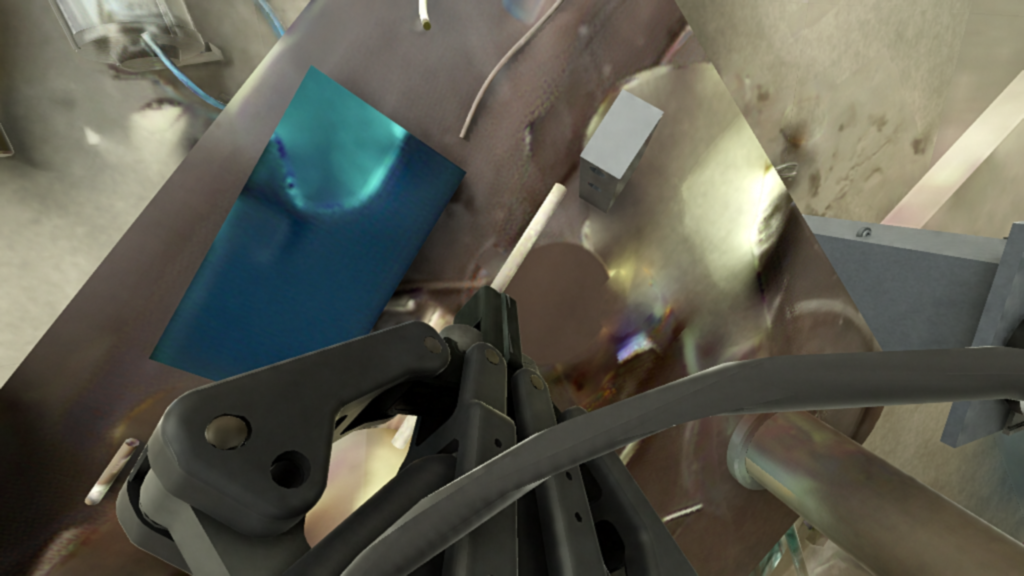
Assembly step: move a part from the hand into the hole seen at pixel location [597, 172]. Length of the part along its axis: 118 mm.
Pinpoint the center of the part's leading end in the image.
(561, 187)
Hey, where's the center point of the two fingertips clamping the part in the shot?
(485, 307)
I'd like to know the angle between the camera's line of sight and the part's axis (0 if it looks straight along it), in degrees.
70.6
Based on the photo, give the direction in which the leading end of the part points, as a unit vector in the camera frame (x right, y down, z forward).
[0.53, -0.84, 0.07]
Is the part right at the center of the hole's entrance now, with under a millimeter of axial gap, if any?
No
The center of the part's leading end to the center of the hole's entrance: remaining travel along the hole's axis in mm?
14.0 mm
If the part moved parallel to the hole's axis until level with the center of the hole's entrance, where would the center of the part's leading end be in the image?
(580, 156)
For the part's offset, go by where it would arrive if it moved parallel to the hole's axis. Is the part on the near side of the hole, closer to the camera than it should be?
Yes
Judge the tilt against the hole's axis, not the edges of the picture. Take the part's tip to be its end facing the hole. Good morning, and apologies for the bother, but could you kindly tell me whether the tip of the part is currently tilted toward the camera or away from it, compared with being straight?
Away
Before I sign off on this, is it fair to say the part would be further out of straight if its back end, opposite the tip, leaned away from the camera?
No
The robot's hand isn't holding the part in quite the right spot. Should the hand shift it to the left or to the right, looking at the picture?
It should shift it to the right.
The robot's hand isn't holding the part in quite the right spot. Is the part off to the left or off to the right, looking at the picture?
It's off to the left.
